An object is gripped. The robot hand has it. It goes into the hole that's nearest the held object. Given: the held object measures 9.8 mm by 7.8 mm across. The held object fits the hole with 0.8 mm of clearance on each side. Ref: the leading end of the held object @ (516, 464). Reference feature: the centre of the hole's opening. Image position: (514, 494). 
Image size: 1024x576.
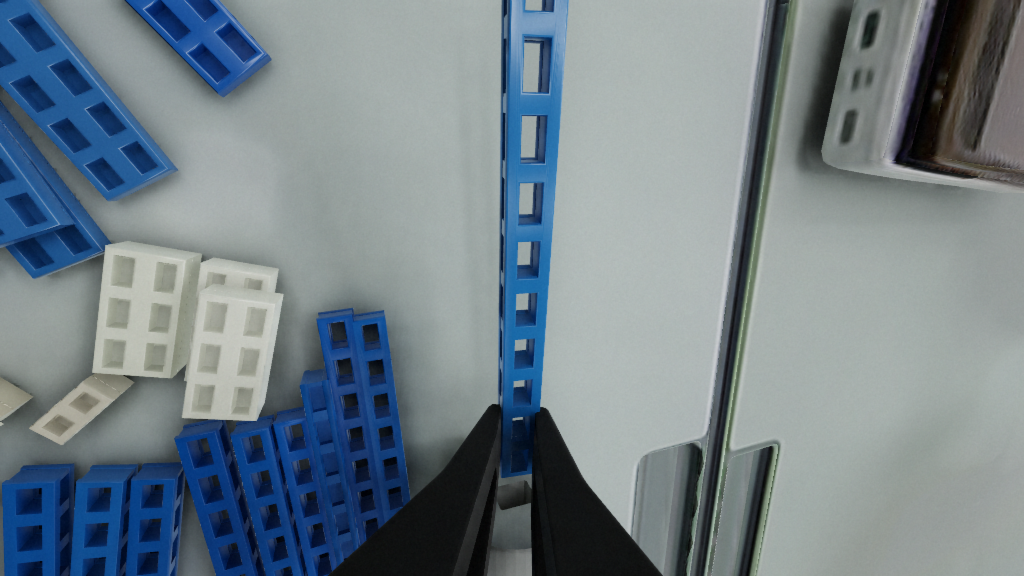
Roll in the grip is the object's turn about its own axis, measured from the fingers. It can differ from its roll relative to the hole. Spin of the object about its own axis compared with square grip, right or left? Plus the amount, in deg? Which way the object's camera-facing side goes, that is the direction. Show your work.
Across its leading end, its midline runs from (499, 467) to (532, 462)
Square in the fingers, that would run from (498, 463) to (533, 466)
So it's rolled about 14° right
Final answer: 14° right
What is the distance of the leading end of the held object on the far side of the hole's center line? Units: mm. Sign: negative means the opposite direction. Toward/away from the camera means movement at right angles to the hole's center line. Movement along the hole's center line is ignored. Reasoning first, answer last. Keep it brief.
Leading end at (516, 464), hole at (514, 494)
Gap along the axis ≈ 12.4 mm
Pushed straight in, it lands at (515, 501)
Its miss has a component of 7.5 px towards the camera
Scale that way ≈ 2.53 px/mm
Offset = 7.5 / 2.53 = 3.0 mm
Final answer: -3.0
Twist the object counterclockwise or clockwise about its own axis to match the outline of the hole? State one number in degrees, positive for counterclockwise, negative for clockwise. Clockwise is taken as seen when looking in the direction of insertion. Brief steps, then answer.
Across its leading end, its midline runs from (499, 467) to (532, 462)
Matched to the hole, that would run from (499, 469) to (532, 460)
So it's rolled about 9° clockwise
Final answer: 9
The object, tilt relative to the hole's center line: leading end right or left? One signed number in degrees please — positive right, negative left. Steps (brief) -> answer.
Leading end at (516, 464)
50 mm back along its center line: (522, 310)
If it were straight, that would be at (520, 294)
The difference has a component of 1.8 px right
At about 4.14 px/mm, that's 1.8 / 4.14 = 0.4 mm
Its back end leans asin(0.4 / 50) = 0° that way
Final answer: 0
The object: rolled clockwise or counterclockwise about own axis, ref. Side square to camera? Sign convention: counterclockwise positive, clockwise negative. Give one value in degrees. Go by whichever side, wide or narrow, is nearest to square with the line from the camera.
13
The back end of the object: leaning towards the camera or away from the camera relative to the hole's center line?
towards
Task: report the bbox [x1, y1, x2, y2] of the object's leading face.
[496, 451, 536, 479]
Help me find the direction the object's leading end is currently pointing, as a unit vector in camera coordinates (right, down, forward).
[-0.02, 0.90, 0.44]
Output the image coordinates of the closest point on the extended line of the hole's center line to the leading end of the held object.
(515, 458)
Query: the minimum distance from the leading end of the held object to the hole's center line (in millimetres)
3.0
